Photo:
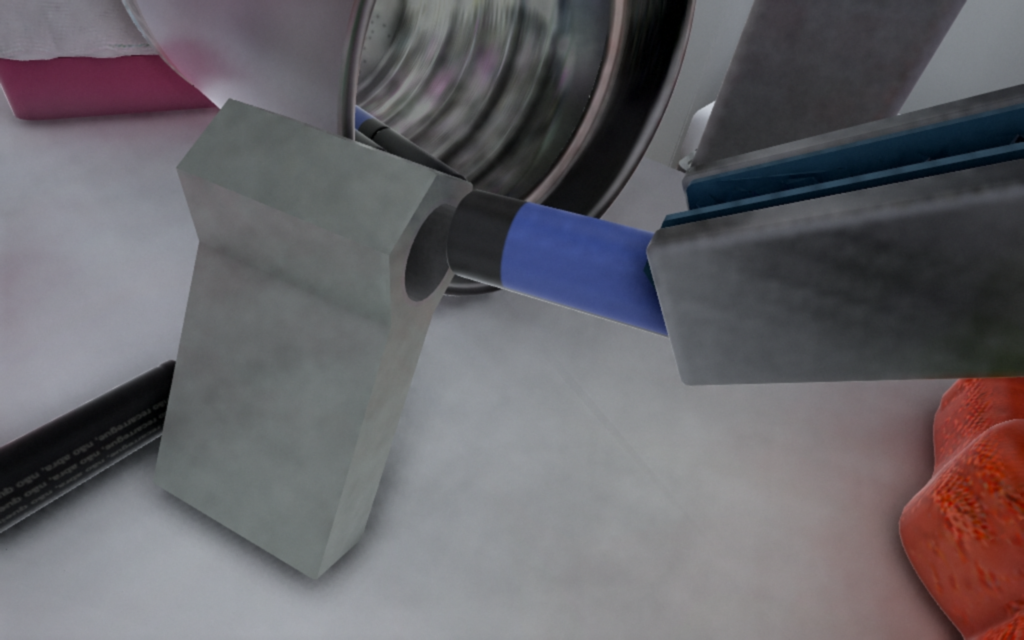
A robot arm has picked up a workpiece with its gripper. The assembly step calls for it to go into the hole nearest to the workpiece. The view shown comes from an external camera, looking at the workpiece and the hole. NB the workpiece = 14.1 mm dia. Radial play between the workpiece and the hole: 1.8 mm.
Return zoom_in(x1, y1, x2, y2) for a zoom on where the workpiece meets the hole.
zoom_in(370, 0, 750, 380)
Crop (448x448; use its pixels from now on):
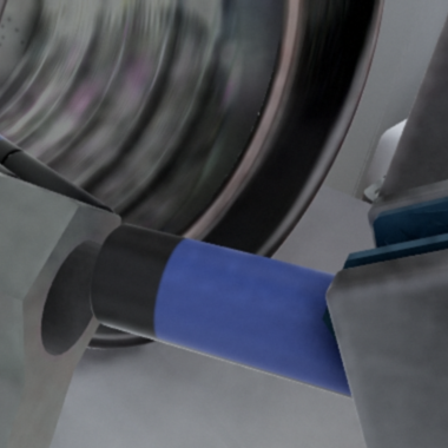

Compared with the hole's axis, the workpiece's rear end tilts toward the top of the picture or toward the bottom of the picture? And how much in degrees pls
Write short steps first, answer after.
Leading end at (104, 271)
30 mm back along its center line: (317, 329)
If it were straight, that would be at (310, 351)
The difference has a component of 22.2 px toward the top of the picture
At about 8.0 px/mm, that's 22.2 / 8.0 = 2.8 mm
Its rear end leans asin(2.8 / 30) = 5° that way, so its leading end points toward the bottom of the picture
=> up, 5°

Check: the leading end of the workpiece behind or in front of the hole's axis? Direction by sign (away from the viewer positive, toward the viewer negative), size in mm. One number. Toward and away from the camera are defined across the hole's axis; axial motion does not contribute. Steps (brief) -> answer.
Leading end at (104, 271), hole at (75, 298)
Gap along the axis ≈ 4.0 mm
Pushed straight in, it lands at (79, 262)
Its miss has a component of 8.7 px toward the viewer
Scale that way ≈ 2.93 px/mm
Offset = 8.7 / 2.93 = 3.0 mm
=> -3.0

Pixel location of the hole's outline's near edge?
(48, 290)

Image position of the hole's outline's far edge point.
(97, 305)

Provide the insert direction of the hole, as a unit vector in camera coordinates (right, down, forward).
[-0.90, -0.38, 0.23]

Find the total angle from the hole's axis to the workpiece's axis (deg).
6°
